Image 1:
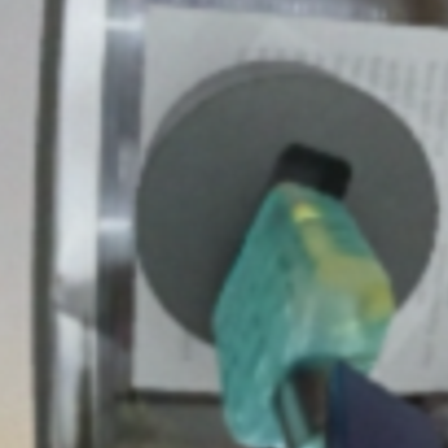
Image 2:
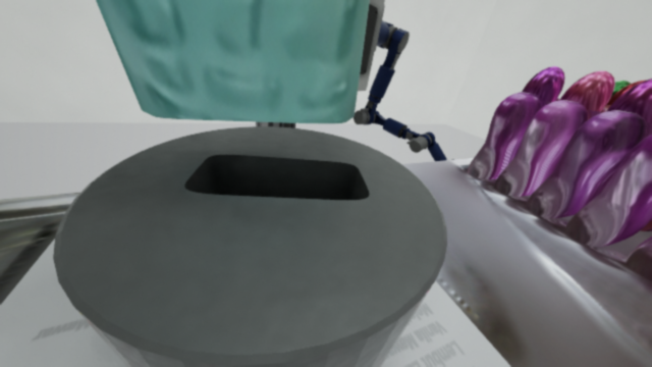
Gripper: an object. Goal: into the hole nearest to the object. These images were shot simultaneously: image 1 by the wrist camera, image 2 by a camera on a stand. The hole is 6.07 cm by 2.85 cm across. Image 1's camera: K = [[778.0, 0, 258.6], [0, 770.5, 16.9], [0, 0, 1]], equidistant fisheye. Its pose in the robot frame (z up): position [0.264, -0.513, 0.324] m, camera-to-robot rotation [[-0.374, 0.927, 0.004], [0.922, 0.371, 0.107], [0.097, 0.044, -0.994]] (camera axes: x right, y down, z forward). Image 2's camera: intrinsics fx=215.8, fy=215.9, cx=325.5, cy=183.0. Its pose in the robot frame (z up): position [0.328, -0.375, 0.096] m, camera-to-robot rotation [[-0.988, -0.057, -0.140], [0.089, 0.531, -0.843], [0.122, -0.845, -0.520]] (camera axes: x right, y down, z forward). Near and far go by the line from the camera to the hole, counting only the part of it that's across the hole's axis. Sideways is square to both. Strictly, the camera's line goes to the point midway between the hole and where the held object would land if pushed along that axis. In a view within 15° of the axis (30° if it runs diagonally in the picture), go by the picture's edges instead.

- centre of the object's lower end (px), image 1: (277, 265)
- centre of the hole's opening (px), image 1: (290, 227)
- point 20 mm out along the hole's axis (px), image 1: (298, 245)
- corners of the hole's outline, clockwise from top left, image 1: (285, 138), (358, 165), (294, 309), (223, 286)
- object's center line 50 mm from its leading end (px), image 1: (300, 339)
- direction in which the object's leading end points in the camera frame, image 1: [-0.11, -0.12, 0.99]
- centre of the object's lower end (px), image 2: (259, 109)
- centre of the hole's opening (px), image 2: (284, 174)
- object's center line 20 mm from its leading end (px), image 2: (251, 35)
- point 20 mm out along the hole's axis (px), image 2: (286, 121)
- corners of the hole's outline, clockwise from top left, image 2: (211, 152), (356, 163), (373, 201), (176, 192)
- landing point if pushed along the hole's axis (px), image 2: (261, 167)
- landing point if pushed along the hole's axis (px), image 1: (269, 244)
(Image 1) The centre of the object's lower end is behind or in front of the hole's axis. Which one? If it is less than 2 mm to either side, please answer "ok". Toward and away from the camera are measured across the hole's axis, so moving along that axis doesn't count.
behind
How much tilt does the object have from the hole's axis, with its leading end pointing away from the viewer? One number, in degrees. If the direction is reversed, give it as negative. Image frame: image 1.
-4
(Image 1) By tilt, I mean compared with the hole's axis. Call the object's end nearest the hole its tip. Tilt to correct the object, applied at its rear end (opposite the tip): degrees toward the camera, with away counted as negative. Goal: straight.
4°
